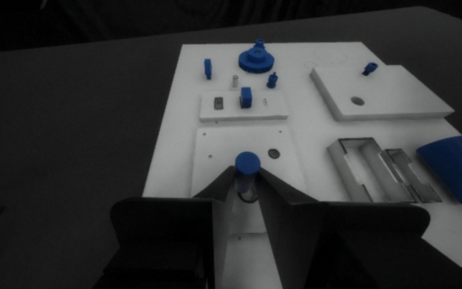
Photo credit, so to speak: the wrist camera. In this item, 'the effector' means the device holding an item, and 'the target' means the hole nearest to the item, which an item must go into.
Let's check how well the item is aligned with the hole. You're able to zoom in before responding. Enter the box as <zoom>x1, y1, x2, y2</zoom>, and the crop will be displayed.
<zoom>190, 140, 290, 240</zoom>
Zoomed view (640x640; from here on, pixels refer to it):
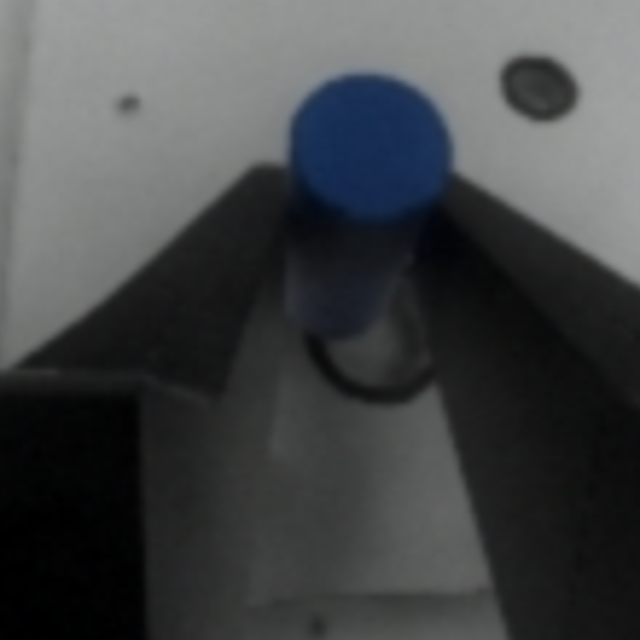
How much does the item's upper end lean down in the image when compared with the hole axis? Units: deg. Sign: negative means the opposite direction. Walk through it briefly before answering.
Lower end at (334, 284)
30 mm back along its center line: (352, 211)
If it were straight, that would be at (353, 217)
The difference has a component of 5.5 px up in the image
At about 8.2 px/mm, that's 5.5 / 8.2 = 0.7 mm
Its upper end leans asin(0.7 / 30) = 1° that way, so its lower end points down in the image
So: -1
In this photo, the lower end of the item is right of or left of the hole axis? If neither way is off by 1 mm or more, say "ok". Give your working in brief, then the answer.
Lower end at (334, 284), hole at (378, 325)
Gap along the axis ≈ 3.4 mm
Pushed straight in, it lands at (332, 290)
Its miss has a component of 43.7 px left
Scale that way ≈ 6.79 px/mm
Offset = 43.7 / 6.79 = 6.4 mm
So: Left
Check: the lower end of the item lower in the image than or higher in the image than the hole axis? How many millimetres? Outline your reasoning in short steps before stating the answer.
Lower end at (334, 284), hole at (378, 325)
Gap along the axis ≈ 3.4 mm
Pushed straight in, it lands at (332, 290)
Its miss has a component of 35.0 px up in the image
Scale that way ≈ 6.87 px/mm
Offset = 35.0 / 6.87 = 5.1 mm
So: Higher, 5.1 mm
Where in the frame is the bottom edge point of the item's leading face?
(336, 341)
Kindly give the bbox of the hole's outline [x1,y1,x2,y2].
[319, 267, 436, 387]
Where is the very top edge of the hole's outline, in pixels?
(374, 267)
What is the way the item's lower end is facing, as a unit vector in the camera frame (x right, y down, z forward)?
[0.00, 0.53, 0.85]
